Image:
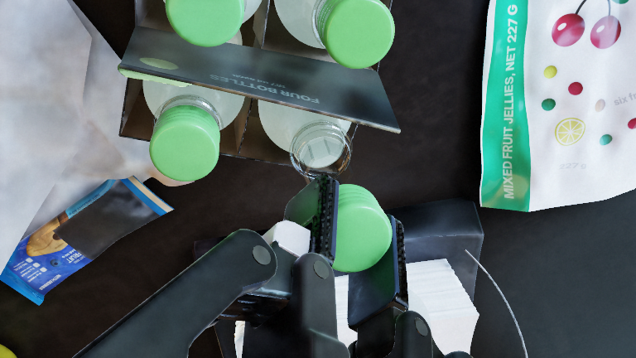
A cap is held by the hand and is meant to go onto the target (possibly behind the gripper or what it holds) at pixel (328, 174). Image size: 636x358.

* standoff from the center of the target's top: 30.7 mm
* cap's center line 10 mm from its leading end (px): [349, 229]
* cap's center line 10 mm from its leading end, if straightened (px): [348, 232]
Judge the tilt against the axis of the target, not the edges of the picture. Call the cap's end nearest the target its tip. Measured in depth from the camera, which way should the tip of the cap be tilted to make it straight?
Toward the camera
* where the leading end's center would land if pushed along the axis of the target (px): [328, 173]
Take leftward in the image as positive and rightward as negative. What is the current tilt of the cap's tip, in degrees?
4°
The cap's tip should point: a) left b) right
b
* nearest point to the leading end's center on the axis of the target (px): [342, 216]
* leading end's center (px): [343, 216]
